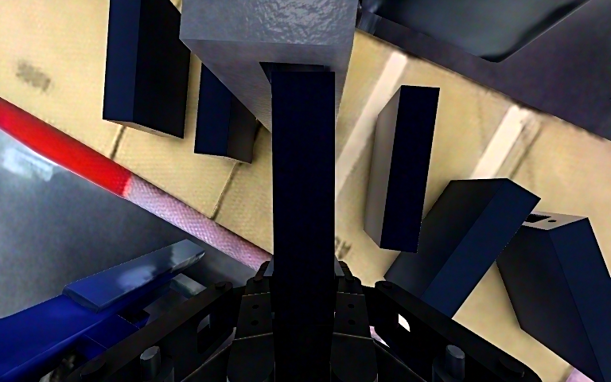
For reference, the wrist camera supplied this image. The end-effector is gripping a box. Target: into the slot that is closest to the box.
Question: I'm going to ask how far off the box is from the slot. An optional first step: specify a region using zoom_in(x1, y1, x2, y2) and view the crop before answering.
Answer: zoom_in(100, 2, 480, 382)
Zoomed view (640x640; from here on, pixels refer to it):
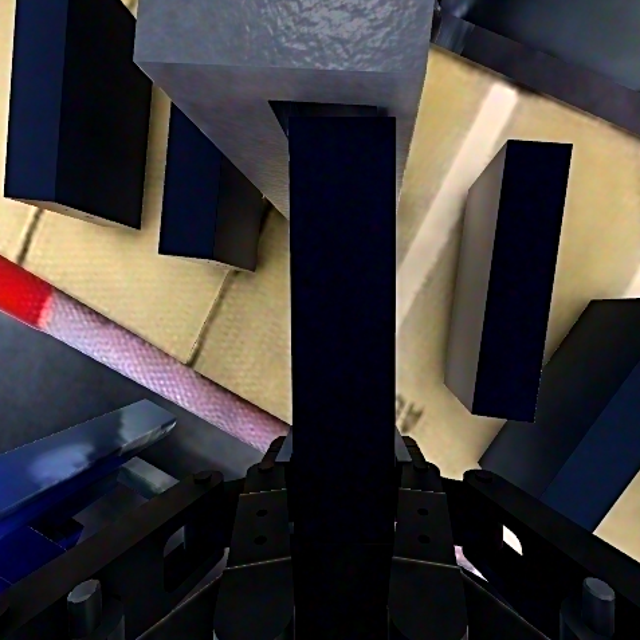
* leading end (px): (342, 166)
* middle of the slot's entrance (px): (336, 158)
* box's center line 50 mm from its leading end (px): (343, 282)
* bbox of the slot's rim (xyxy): [267, 99, 377, 193]
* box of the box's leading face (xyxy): [287, 115, 396, 195]
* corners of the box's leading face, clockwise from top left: (287, 115), (396, 115), (373, 194), (311, 195)
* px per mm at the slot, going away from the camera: 1.0
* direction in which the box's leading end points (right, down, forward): [-0.01, -1.00, -0.05]
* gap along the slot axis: 4 mm
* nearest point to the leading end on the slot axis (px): (335, 168)
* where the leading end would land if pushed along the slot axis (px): (343, 156)
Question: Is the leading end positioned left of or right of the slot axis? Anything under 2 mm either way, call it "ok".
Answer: right
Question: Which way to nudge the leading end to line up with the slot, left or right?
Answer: left
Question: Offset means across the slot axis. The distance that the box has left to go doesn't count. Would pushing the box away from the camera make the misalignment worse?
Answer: No
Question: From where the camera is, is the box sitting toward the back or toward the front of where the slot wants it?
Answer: front
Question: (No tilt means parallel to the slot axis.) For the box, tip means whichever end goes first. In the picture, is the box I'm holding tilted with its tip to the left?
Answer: Yes
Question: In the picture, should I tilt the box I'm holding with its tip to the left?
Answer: No
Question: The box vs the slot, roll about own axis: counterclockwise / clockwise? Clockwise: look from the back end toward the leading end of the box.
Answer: clockwise
